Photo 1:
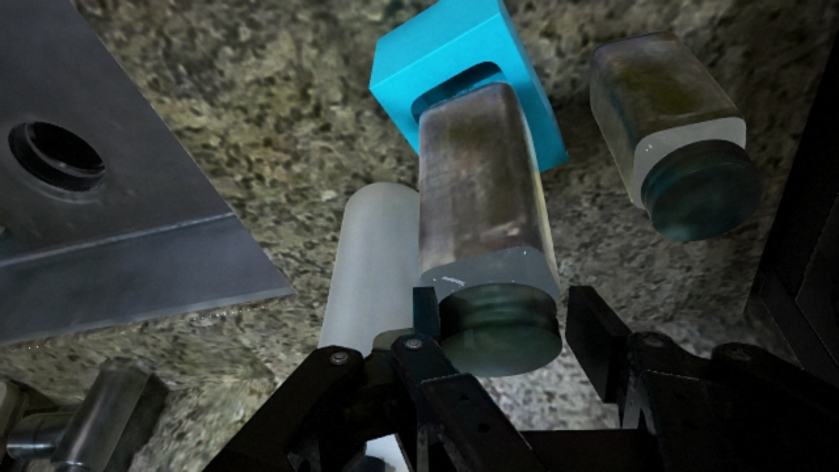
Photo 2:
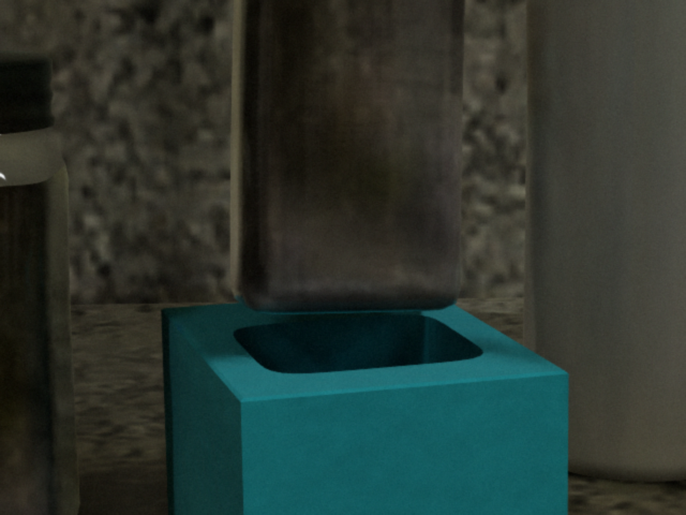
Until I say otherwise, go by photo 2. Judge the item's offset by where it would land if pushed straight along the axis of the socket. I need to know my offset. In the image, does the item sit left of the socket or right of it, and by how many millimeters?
Left of it, 2.6 mm
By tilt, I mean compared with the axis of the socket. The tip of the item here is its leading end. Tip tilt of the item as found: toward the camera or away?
As found, the tip is tilted 7° toward the camera.
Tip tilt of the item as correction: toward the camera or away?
As correction, the tip should be tilted 7° away from the camera.
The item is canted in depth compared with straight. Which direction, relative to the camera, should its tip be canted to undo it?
Away from the camera
